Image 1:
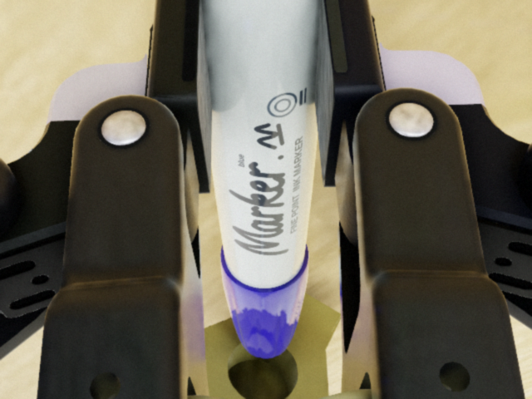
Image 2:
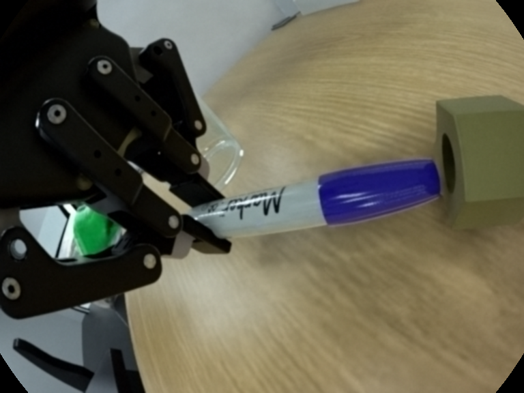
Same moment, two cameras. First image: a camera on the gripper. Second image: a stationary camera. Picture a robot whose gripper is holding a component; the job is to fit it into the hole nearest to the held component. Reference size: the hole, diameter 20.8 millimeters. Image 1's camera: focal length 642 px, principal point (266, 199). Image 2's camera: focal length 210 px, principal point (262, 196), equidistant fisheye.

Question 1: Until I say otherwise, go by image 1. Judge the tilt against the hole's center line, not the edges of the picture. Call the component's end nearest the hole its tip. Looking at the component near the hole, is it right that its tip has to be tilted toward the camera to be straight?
Yes
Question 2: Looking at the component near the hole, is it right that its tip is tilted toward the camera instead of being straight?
No
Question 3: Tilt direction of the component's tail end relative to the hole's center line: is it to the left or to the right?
left
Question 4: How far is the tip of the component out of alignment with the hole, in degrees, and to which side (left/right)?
8 degrees, right
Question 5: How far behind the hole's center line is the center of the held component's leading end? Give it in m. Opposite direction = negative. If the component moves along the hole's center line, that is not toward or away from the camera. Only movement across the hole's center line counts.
0.008
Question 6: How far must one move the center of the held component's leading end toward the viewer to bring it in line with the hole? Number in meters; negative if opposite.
0.008
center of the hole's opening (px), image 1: (263, 369)
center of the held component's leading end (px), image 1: (265, 334)
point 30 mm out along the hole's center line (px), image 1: (283, 315)
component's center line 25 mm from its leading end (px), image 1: (265, 292)
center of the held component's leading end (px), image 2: (433, 178)
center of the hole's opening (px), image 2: (448, 163)
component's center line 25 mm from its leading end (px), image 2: (373, 191)
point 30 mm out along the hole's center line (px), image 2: (369, 171)
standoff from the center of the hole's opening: 0.005 m
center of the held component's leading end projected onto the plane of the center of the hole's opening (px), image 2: (445, 177)
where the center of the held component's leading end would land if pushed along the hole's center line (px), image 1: (262, 343)
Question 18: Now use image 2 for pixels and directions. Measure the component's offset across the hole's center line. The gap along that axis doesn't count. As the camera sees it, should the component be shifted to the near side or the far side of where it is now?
the near side
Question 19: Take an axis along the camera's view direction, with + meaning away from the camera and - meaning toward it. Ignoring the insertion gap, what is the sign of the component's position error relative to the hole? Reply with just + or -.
+
